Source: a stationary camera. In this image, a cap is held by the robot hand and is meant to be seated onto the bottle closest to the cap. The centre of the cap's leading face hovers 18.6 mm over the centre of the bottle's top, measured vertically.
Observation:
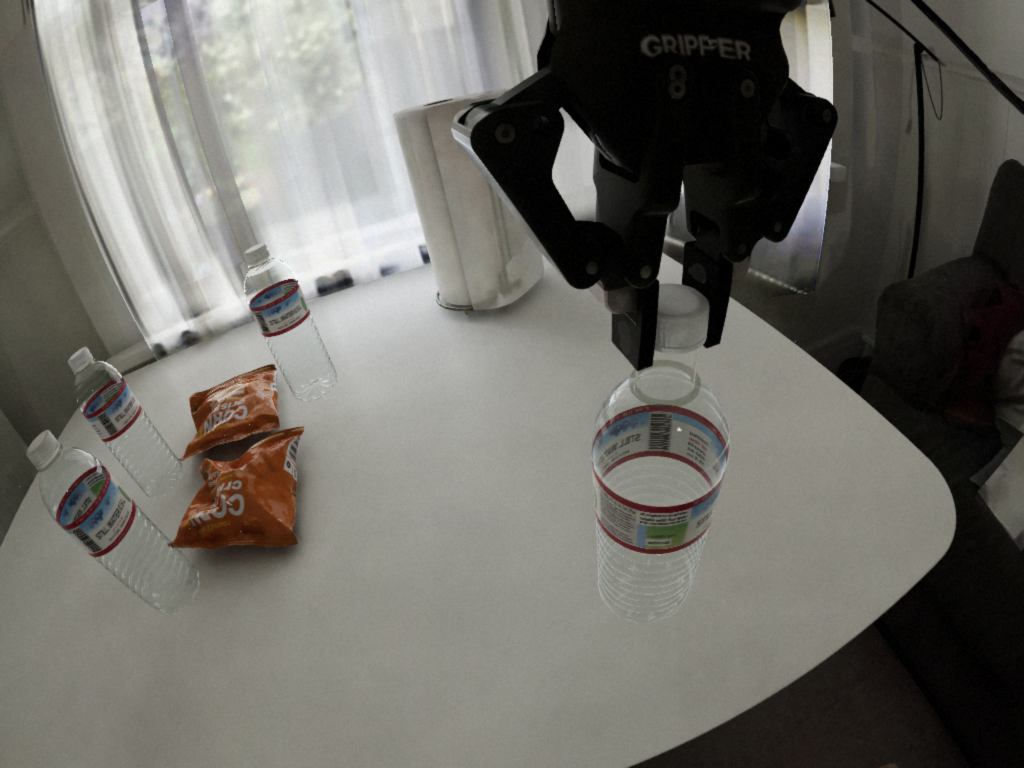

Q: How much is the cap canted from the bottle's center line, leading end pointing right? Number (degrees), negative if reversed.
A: -2.1

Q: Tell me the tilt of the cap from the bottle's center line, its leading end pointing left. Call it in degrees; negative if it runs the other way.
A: 2.1

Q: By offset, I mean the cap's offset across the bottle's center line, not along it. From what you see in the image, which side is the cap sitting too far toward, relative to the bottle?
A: The right

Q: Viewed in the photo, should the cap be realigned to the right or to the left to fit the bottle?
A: Left

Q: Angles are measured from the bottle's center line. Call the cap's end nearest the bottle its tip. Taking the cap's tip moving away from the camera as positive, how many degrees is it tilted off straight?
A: 1.8°

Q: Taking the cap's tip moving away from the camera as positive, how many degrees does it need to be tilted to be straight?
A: -1.8°

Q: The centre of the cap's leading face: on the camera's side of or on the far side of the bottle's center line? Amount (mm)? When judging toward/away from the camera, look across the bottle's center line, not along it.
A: far side, 7.2 mm
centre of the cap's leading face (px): (671, 332)
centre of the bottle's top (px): (665, 380)
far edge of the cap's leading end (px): (671, 312)
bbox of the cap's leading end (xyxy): [635, 313, 706, 353]
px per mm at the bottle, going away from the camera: 1.5
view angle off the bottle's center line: 51.7 degrees
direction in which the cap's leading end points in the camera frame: [0.14, 0.76, 0.64]
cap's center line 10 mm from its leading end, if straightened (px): (671, 309)
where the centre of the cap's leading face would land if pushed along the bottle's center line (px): (669, 370)
